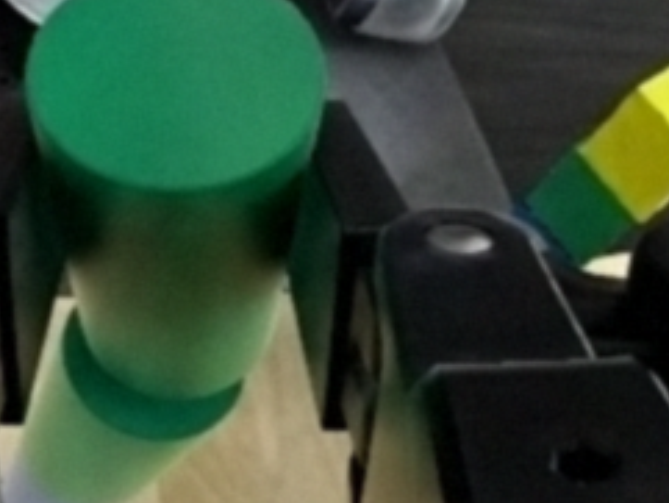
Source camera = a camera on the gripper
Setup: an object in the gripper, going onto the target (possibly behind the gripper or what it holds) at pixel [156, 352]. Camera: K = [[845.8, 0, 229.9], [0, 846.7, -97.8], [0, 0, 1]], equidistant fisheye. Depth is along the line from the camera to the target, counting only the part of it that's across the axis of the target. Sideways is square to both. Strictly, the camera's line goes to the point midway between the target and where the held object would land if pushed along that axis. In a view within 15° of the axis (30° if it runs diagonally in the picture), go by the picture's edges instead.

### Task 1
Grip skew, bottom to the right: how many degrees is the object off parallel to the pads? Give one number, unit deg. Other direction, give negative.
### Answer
+1
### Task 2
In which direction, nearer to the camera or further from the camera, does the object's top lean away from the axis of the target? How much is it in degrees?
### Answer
nearer, 9 degrees
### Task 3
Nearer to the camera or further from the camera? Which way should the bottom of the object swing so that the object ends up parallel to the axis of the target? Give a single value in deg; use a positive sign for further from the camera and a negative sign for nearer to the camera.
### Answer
-9
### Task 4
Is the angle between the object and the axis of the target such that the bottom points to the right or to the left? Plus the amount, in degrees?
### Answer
right, 13 degrees
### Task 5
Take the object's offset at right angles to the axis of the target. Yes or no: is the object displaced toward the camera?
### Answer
No
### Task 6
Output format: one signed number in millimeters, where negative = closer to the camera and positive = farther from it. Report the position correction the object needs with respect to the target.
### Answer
-5
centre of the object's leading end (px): [178, 311]
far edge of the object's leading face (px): [222, 239]
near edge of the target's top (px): [106, 424]
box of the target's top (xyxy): [63, 271, 246, 440]
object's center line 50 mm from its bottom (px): [175, 120]
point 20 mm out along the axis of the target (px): [192, 300]
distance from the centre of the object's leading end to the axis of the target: 5 mm
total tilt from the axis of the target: 16 degrees
